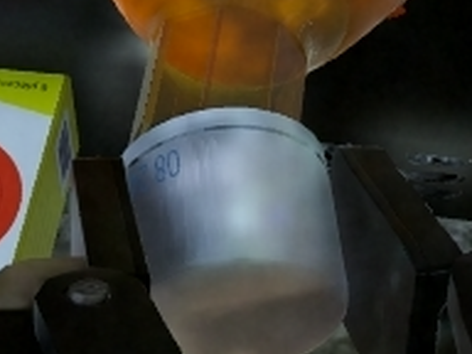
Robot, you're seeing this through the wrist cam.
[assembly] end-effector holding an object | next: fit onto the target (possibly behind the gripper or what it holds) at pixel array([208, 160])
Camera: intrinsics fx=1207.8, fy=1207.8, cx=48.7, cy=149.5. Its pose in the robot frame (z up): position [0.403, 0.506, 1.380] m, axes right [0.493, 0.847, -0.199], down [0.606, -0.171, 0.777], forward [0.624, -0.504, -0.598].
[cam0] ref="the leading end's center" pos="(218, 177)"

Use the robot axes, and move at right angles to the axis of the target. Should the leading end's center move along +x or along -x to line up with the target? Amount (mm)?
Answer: +x, 4.8 mm
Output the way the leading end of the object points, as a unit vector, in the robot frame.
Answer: [-0.07, -0.21, -0.98]
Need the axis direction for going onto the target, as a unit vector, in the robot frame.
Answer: [0.00, 0.00, -1.00]
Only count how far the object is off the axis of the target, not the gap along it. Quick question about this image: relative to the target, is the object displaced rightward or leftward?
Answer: It's displaced rightward.
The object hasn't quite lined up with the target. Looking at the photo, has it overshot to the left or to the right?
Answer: It has overshot to the right.
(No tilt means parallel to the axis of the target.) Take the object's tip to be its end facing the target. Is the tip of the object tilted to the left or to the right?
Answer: The tip is tilted to the left.
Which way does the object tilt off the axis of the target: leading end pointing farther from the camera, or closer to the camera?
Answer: farther
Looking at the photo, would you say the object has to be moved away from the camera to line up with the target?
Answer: Yes
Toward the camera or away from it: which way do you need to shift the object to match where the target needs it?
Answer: Away
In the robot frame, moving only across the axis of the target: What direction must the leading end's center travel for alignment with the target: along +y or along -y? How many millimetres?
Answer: -y, 4.6 mm
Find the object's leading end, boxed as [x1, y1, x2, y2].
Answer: [111, 107, 325, 238]
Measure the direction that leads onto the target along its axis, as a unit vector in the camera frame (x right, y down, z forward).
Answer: [0.20, -0.78, 0.60]
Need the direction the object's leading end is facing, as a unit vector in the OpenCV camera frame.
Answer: [-0.02, -0.77, 0.64]
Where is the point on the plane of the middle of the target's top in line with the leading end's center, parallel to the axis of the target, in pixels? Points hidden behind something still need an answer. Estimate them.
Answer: (224, 135)
